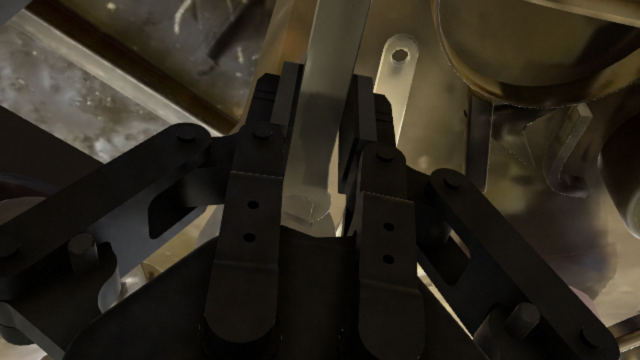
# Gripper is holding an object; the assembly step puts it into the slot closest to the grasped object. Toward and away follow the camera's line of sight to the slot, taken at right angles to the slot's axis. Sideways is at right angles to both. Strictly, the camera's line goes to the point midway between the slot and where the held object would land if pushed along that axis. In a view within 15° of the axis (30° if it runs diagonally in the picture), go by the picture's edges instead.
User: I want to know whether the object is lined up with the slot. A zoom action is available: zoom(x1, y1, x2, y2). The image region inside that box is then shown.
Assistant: zoom(180, 0, 540, 360)
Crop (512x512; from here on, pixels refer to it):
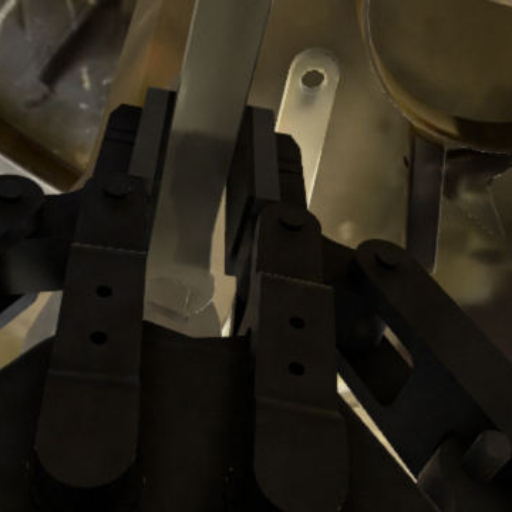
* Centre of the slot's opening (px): (148, 304)
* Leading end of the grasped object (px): (162, 308)
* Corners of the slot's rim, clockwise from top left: (107, 283), (188, 316), (188, 326), (105, 292)
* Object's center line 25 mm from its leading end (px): (175, 251)
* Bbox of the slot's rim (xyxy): [105, 283, 188, 326]
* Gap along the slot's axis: 5.6 mm
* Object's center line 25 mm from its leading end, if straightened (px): (204, 256)
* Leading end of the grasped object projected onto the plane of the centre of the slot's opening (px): (153, 319)

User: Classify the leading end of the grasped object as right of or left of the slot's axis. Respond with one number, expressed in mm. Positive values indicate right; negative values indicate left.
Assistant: +4.0

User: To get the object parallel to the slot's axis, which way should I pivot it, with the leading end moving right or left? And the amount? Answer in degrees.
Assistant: Left, 16°

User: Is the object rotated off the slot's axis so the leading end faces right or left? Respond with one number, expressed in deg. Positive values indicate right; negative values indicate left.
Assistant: +16

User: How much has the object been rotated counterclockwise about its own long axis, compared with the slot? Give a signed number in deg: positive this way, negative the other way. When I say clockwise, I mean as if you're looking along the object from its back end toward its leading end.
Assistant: -1

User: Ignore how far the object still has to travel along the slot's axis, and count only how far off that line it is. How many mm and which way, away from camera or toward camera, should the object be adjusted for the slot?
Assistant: 3.7 mm away from the camera.

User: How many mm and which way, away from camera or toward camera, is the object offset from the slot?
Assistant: 3.7 mm toward the camera.

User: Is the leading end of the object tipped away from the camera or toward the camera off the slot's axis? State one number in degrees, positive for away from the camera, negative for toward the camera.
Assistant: +11
